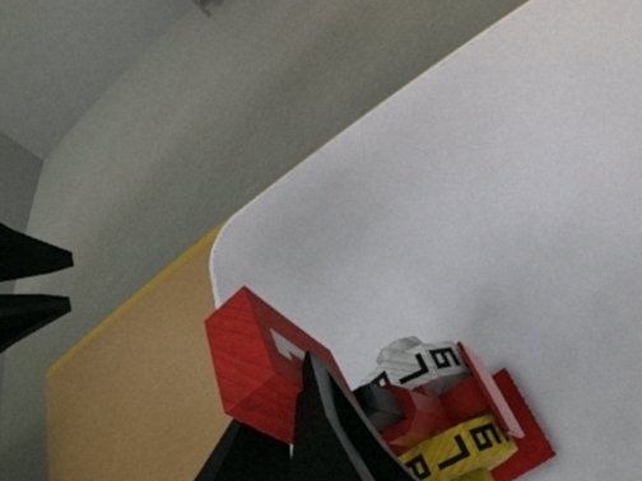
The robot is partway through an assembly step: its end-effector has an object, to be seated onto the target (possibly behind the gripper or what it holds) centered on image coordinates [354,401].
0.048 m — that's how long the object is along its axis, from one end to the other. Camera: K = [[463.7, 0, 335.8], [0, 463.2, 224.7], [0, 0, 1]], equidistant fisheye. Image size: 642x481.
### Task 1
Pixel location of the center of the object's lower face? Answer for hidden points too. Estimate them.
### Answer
[329, 402]

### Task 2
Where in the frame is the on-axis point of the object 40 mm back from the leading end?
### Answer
[252, 355]

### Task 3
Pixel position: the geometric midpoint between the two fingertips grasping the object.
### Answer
[288, 370]

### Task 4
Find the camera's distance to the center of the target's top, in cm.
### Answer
17.0 cm

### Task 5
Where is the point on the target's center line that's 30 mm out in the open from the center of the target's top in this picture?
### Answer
[307, 385]

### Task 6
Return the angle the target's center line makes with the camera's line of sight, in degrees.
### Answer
31°

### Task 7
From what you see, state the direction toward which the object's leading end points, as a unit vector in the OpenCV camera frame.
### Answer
[0.56, 0.60, 0.57]

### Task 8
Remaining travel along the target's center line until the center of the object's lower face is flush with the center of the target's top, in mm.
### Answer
6.5 mm

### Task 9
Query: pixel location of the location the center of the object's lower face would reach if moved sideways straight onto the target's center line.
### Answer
[345, 398]

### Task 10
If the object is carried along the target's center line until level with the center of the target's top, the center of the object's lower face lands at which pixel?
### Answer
[338, 405]

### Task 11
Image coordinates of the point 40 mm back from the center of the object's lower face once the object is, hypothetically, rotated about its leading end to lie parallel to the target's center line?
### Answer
[255, 378]

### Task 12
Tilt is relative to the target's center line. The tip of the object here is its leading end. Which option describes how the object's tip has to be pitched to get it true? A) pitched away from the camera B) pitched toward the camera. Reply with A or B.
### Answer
A

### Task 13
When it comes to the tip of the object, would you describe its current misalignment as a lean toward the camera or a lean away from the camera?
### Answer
Toward

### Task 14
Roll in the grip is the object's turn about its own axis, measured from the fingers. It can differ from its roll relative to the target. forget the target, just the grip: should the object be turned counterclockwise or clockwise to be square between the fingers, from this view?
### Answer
clockwise

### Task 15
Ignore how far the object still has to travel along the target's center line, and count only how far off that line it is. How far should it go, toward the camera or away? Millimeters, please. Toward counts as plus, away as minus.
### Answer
+6.0 mm

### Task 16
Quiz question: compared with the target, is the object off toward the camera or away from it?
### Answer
Away from it

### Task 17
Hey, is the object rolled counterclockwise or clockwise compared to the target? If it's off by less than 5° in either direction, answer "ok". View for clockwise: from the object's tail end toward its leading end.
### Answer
counterclockwise

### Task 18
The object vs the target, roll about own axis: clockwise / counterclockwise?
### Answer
counterclockwise

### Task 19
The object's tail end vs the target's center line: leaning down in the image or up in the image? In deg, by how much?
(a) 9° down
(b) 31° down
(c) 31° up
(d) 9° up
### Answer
d

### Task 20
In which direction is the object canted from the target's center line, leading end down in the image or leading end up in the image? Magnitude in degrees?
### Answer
down, 9°

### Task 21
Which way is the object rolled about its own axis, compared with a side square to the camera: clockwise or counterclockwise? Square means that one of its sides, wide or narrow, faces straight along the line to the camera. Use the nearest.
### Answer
clockwise
